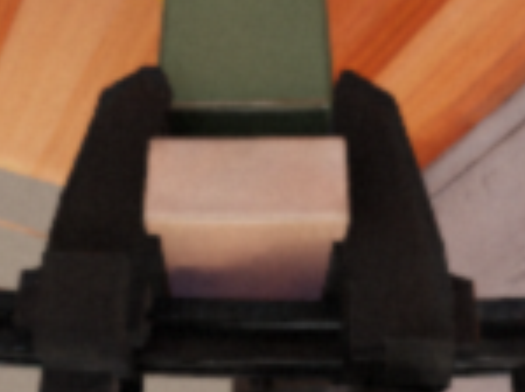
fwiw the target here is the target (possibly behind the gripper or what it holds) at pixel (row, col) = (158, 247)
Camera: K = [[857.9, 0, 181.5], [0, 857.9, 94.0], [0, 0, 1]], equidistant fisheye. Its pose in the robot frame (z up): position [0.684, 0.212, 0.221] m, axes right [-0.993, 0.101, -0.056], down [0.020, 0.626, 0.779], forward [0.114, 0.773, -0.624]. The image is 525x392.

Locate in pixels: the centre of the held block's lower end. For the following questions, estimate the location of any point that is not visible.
(248, 185)
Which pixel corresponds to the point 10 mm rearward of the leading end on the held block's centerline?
(247, 238)
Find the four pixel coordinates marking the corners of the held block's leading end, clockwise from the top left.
(148, 134), (345, 134), (333, 227), (167, 227)
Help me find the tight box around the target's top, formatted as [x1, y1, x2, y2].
[151, 105, 336, 203]
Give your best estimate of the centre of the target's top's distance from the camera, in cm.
15.1 cm
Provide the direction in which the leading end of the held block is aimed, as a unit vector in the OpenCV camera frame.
[0.06, -0.79, 0.60]
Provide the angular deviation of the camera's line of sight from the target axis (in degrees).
56
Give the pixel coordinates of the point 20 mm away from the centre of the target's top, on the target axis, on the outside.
(245, 260)
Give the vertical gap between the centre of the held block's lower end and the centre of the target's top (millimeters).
9
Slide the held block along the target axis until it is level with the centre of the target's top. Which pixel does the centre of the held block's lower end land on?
(249, 143)
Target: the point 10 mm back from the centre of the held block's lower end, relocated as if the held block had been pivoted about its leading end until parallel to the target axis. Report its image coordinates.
(248, 238)
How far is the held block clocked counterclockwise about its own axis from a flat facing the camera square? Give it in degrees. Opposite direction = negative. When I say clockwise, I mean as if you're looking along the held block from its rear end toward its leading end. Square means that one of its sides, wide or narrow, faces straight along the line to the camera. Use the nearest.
2
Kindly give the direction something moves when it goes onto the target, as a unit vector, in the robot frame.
[0.00, 0.00, -1.00]
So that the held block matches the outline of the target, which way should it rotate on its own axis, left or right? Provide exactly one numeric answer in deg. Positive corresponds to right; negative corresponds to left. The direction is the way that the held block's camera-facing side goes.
-1
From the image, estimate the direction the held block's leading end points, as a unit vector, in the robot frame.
[-0.01, -0.02, -1.00]
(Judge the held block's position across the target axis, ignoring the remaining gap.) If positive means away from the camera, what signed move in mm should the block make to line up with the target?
+5 mm
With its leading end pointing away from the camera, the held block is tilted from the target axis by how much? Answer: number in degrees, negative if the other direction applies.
-1
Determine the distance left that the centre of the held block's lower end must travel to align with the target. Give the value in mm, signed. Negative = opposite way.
0
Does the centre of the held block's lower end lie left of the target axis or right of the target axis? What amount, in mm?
0 mm
